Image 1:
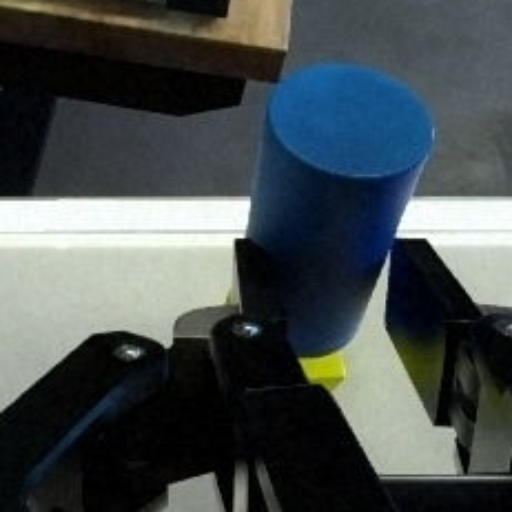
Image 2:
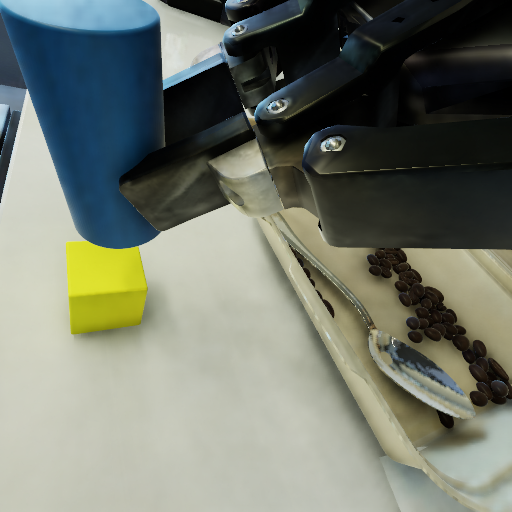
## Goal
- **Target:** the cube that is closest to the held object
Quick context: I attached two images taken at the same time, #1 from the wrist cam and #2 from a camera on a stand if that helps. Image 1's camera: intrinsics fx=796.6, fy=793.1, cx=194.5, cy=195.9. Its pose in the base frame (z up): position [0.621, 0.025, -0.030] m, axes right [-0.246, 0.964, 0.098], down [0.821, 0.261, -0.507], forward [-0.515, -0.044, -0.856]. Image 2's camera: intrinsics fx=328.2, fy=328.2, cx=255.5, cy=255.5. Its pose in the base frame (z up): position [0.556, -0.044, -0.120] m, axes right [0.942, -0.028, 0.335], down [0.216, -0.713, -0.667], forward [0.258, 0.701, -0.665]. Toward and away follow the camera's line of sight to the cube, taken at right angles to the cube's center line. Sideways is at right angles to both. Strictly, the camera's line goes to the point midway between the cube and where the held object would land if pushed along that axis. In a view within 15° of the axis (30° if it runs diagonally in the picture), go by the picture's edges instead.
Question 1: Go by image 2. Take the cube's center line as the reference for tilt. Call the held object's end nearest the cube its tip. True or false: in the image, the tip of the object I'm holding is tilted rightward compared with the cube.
True
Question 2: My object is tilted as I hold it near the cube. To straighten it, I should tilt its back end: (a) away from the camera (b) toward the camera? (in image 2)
a
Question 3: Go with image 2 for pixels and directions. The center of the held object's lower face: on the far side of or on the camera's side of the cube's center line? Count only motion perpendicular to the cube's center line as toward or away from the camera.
Camera's side
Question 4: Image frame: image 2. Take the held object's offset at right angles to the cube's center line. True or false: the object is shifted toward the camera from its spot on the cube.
True
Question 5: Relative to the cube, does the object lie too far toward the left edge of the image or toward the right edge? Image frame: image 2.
It lies too far toward the right edge.
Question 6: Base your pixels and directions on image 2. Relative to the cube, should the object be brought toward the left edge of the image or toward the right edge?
It should be brought toward the left edge.
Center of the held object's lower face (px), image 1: (298, 303)
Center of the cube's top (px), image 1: (286, 331)
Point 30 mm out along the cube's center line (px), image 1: (311, 285)
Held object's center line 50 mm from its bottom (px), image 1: (342, 158)
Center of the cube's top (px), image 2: (106, 264)
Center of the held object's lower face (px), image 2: (122, 217)
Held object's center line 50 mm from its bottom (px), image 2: (95, 59)
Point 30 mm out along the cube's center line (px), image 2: (109, 207)
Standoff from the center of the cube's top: 29 mm
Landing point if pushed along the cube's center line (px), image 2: (117, 270)
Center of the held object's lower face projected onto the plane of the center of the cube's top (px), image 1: (275, 345)
